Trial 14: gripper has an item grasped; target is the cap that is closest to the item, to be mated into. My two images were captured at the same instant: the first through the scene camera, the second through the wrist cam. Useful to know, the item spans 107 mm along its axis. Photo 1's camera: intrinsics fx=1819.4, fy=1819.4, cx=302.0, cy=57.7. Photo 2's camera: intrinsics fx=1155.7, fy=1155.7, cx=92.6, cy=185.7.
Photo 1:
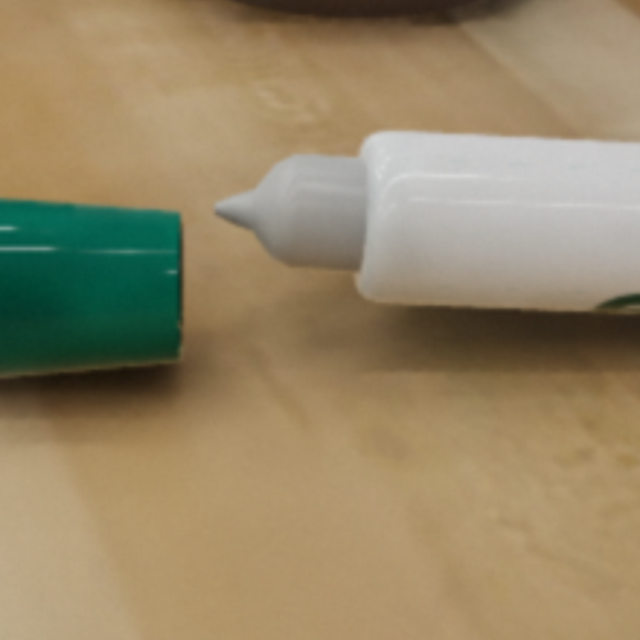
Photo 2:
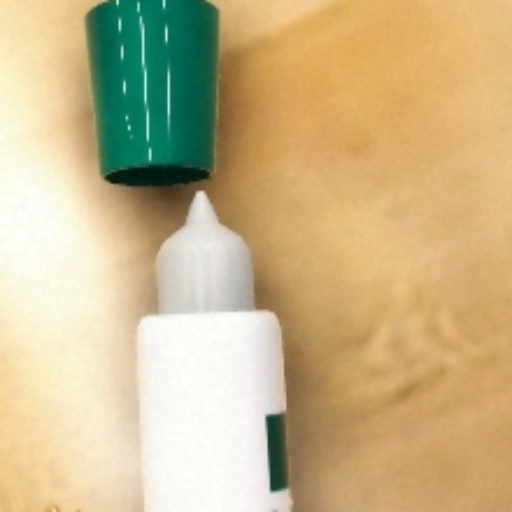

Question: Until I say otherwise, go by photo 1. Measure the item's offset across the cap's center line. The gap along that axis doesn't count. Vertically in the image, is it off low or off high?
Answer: High

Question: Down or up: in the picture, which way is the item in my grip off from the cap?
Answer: up

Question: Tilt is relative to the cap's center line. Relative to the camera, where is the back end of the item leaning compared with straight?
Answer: Away from the camera

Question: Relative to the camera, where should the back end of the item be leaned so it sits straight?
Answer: Toward the camera

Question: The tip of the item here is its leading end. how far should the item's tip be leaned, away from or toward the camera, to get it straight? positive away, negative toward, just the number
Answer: +3°

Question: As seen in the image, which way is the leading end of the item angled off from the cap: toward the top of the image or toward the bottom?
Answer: top

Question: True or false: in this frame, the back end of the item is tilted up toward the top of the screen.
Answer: False

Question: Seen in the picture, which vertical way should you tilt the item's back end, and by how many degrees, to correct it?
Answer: Up, 3°

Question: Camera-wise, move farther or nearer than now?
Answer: Nearer
